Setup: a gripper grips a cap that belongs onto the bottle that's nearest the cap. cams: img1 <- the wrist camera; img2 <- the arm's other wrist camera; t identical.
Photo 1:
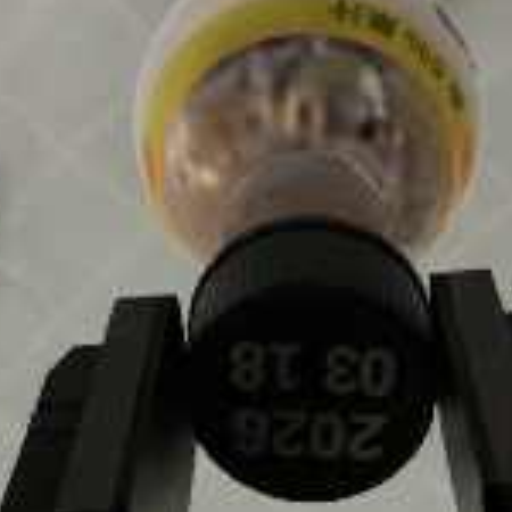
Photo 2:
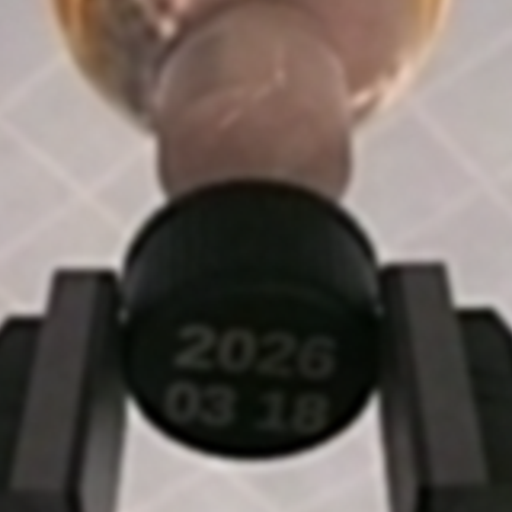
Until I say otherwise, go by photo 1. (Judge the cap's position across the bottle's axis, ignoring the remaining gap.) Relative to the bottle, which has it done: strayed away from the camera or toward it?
toward
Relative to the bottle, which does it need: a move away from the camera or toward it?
away
